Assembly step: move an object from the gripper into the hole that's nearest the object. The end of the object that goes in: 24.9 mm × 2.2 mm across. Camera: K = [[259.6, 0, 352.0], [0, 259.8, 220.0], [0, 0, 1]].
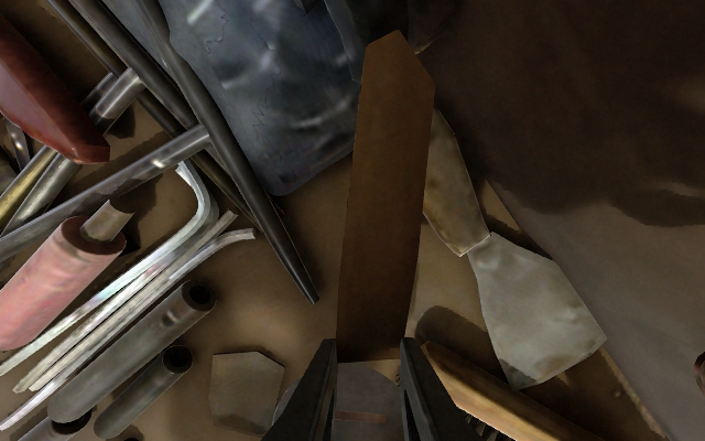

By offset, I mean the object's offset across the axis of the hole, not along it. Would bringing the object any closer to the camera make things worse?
No

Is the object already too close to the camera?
No

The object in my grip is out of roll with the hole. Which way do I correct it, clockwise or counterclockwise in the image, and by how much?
Clockwise, by 6°.

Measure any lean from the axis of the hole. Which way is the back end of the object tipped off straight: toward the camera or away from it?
The back end is tipped toward the camera.

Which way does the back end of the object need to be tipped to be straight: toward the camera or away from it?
The back end needs to be tipped away from the camera.

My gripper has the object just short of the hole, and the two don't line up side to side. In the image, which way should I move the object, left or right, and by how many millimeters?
Left, 6.6 mm

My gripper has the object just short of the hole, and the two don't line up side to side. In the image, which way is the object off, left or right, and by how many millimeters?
Right, 6.6 mm

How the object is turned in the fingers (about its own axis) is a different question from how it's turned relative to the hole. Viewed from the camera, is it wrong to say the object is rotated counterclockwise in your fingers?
No

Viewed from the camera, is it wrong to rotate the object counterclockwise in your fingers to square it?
Yes

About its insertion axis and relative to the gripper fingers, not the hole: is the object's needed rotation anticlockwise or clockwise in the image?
clockwise
